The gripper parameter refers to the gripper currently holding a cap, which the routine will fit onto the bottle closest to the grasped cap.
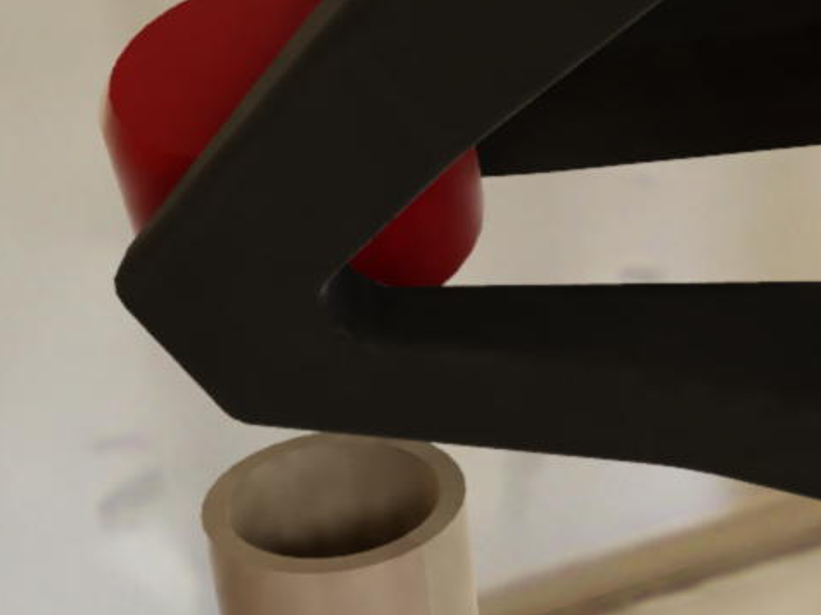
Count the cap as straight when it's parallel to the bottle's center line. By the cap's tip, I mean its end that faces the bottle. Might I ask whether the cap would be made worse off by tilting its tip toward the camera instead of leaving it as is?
No
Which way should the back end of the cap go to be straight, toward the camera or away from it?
Away from the camera, by 14°.
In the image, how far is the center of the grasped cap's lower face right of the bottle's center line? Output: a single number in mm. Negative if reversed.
1.4
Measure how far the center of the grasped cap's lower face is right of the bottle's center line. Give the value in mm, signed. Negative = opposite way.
1.4
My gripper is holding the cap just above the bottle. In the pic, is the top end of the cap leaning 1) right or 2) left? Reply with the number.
2
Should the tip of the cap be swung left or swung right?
It should be swung left.
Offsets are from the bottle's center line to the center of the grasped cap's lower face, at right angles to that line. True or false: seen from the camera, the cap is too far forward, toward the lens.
True
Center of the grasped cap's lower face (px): (314, 226)
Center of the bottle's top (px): (333, 497)
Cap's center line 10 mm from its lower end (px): (285, 112)
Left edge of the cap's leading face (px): (143, 261)
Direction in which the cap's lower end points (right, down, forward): [0.13, 0.68, 0.72]
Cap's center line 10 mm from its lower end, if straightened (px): (296, 94)
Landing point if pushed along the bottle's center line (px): (351, 498)
